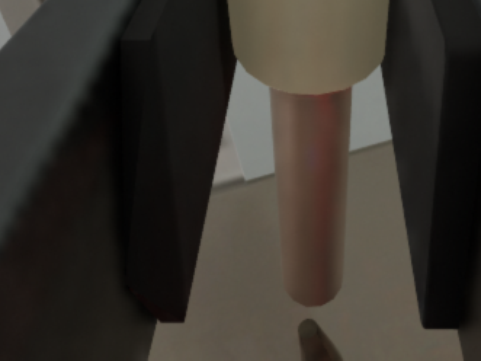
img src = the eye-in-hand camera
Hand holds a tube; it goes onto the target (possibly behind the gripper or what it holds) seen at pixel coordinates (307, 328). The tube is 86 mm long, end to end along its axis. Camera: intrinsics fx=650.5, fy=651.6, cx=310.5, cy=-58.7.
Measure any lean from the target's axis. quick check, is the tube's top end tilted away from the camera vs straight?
no
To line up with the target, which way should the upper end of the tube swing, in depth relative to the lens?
Away from the lens
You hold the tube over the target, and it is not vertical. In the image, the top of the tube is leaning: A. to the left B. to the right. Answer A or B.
B
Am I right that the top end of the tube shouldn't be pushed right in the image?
Yes
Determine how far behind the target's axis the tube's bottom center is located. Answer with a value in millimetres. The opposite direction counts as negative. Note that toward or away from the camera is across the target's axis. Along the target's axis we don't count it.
4.2
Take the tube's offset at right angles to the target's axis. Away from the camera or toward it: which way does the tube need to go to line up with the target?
toward
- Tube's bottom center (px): [312, 274]
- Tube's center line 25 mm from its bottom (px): [311, 203]
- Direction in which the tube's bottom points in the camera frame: [0.01, 0.80, 0.60]
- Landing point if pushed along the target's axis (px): [321, 300]
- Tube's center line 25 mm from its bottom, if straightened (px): [280, 183]
